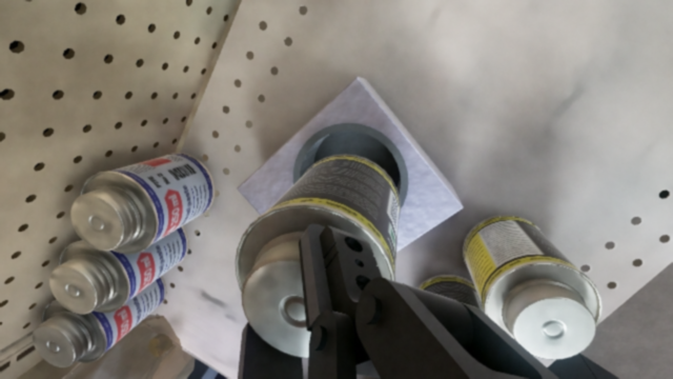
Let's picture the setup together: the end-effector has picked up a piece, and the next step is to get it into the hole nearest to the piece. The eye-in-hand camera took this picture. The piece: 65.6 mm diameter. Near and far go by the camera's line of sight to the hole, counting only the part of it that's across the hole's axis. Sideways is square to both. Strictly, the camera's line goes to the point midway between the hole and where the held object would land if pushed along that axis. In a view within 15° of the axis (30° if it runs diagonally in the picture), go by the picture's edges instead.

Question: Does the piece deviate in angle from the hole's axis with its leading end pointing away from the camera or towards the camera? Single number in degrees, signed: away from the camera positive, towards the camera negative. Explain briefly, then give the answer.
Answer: If it were straight, the piece would be seen about 21° from end-on
It's seen about 25° from end-on
Its rear end leans 25 - 21 = 4° away from the camera, so its leading end points towards the camera
Answer: -4
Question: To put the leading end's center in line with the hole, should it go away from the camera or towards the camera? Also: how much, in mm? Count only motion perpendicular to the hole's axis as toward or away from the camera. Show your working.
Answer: Leading end at [346, 205], hole at [348, 182]
Gap along the axis ≈ 29.9 mm
Pushed straight in, it lands at [353, 191]
Its miss has a component of 6.0 px away from the camera
Scale that way ≈ 1.35 px/mm
Offset = 6.0 / 1.35 = 4.4 mm
Answer: 4.4 mm towards
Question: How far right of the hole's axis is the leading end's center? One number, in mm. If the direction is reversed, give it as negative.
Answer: 6.2
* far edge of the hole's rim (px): [327, 223]
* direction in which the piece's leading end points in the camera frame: [0.21, -0.33, 0.92]
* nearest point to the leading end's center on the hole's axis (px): [341, 194]
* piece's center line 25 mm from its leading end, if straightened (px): [339, 220]
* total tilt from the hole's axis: 3 degrees
